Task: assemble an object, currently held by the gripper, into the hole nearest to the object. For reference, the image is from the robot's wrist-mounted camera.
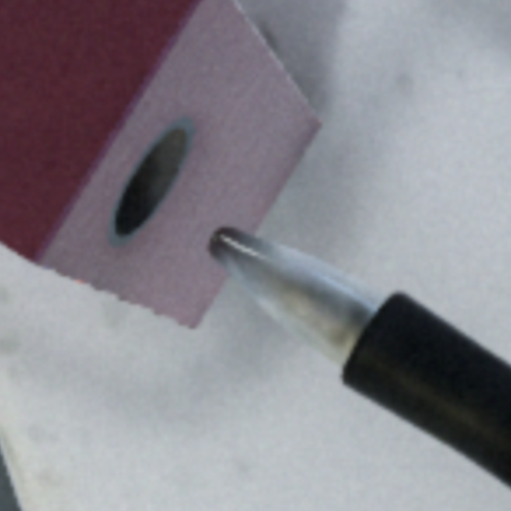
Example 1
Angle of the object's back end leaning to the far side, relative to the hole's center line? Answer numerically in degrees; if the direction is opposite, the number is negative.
0
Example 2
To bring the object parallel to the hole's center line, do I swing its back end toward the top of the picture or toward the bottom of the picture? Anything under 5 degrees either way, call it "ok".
ok
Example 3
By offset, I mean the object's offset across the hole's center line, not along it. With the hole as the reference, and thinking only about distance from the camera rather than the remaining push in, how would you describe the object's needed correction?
Further from the camera
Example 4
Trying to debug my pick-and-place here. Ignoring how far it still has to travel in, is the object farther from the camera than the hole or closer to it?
Closer
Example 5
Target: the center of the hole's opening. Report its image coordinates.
(151, 182)
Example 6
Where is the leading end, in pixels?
(214, 237)
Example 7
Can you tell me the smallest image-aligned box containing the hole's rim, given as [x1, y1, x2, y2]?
[115, 127, 187, 236]
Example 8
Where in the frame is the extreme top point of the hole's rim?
(184, 128)
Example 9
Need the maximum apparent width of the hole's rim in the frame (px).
125 px
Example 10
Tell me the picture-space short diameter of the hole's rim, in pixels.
37 px
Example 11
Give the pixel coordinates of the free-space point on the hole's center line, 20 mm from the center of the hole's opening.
(305, 276)
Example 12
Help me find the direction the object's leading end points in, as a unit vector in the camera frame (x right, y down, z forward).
[-0.84, -0.52, 0.18]
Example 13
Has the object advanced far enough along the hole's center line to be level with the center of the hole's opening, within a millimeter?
no
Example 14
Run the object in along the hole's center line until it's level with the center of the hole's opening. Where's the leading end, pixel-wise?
(124, 182)
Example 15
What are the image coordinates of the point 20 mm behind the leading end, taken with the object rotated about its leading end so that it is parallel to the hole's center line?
(377, 337)
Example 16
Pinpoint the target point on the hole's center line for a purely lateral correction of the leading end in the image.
(237, 234)
